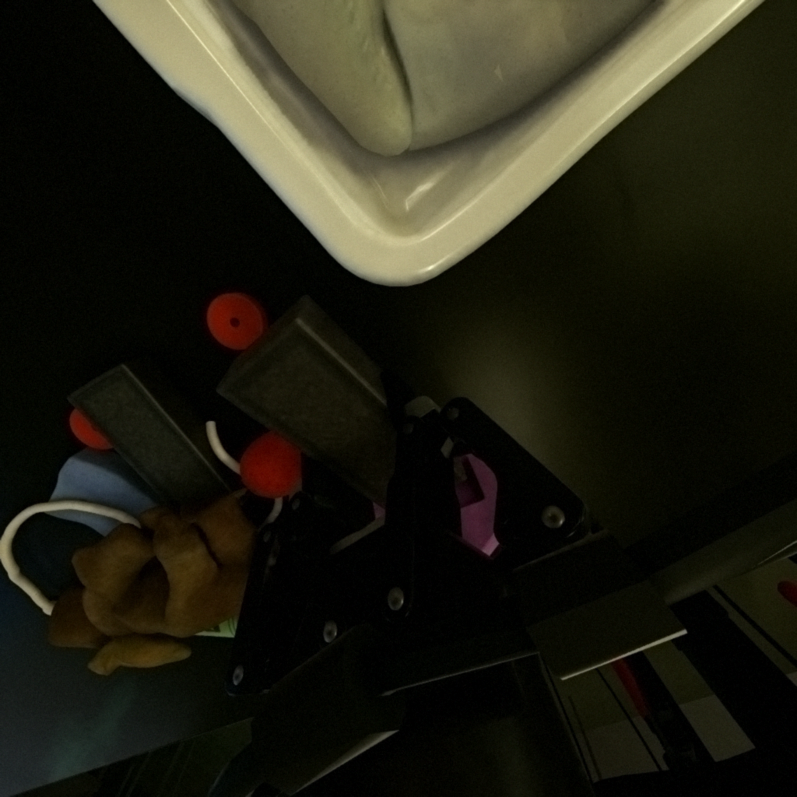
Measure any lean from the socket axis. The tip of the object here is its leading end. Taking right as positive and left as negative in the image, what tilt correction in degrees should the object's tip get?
-18°

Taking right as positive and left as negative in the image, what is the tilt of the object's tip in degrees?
18°

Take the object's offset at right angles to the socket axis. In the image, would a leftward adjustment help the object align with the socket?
No

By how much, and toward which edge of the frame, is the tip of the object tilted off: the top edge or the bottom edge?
10° toward the bottom edge

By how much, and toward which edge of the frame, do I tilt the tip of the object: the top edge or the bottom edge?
10° toward the top edge

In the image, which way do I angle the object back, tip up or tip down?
Tip up

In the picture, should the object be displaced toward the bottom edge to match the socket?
Yes

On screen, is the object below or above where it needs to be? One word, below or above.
above
